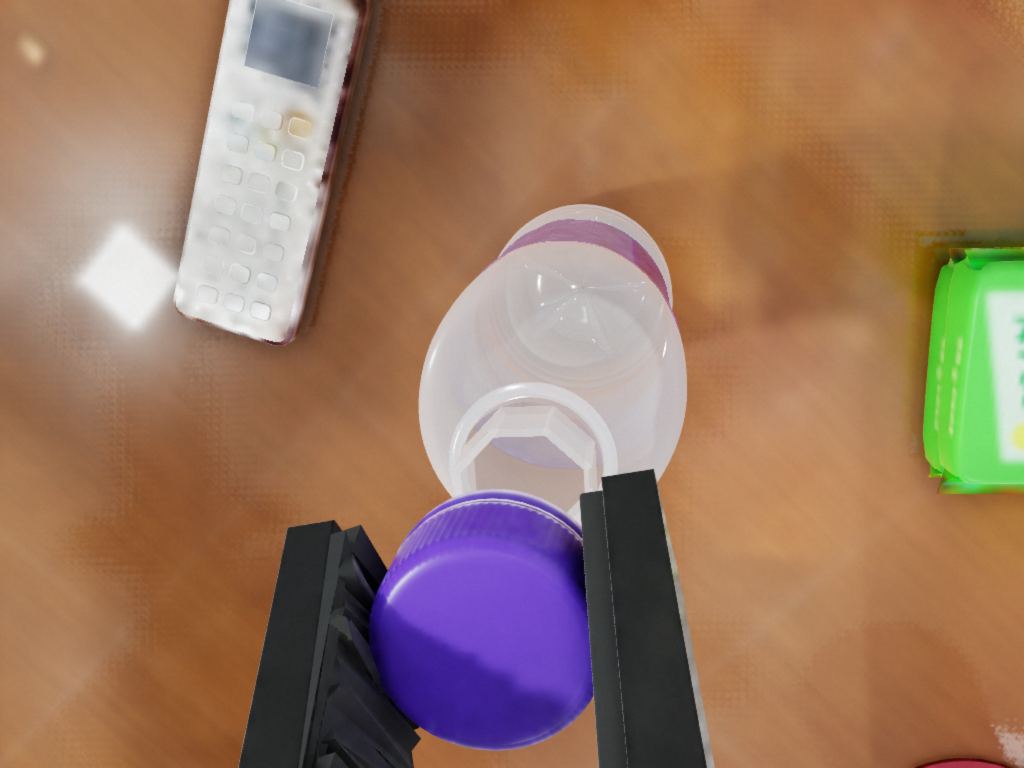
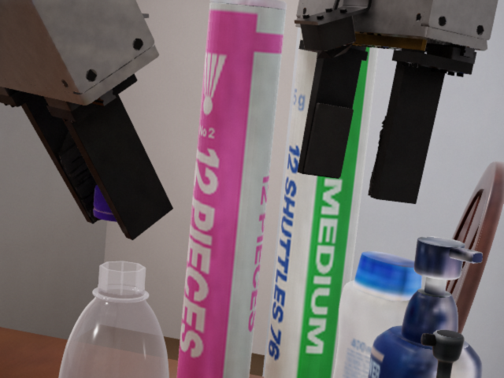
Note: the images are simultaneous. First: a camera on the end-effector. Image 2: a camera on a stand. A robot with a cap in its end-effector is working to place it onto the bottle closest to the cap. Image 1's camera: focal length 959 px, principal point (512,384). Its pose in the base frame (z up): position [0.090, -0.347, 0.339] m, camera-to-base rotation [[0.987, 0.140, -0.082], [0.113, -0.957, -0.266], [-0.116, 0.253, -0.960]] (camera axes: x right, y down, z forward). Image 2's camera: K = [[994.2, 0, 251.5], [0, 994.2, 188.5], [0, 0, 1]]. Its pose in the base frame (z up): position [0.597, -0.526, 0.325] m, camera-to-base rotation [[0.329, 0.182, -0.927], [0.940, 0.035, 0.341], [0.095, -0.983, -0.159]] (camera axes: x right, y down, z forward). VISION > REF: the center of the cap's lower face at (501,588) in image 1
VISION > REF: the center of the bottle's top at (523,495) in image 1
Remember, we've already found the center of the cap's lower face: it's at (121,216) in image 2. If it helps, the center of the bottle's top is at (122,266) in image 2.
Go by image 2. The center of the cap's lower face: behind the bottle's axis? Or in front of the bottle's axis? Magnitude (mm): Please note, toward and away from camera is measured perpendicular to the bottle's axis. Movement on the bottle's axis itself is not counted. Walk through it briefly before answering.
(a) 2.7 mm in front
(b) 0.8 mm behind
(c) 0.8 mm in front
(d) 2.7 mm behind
Image 2: leading end at (121,216), bottle at (122,266)
Image 1: leading end at (501,588), bottle at (523,495)
Let g be the gap along the axis, d the offset away from image 2's camera, and s the offset to the right in image 2
s ≈ -2.8 mm
In image 2 it looks 26.6 mm out along the axis: 0.97 g + 0.25 d = 26.6
In image 1 it looks 0.6 mm across the axis (right is positive): -1.0 d + 0.08 s = 0.6
Solving: g = 27.6 mm, d = -0.8 mm
Final answer: c

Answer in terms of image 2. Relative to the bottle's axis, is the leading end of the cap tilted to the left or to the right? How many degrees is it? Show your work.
Leading end at (121,216)
10 mm back along its center line: (122,198)
If it were straight, that would be at (122,198)
The difference has a component of 0.2 px to the left
At about 1.88 px/mm, that's 0.2 / 1.88 = 0.1 mm
Its tail end leans asin(0.1 / 10) = 1° that way, so its leading end points to the right
Final answer: 1° right

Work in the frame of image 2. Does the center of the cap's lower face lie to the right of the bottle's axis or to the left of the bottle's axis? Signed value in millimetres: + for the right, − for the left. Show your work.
Leading end at (121,216), bottle at (122,266)
Gap along the axis ≈ 27.6 mm
Pushed straight on, it lands at (117,266)
Its miss has a component of 5.1 px to the left
Scale that way ≈ 1.86 px/mm
Offset = 5.1 / 1.86 = 2.7 mm
Final answer: -2.7
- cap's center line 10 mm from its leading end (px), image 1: (491,624)
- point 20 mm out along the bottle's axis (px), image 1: (508,546)
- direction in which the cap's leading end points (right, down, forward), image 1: [0.12, -0.27, 0.96]
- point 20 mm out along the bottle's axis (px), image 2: (125,230)
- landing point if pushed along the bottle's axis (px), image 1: (522,512)
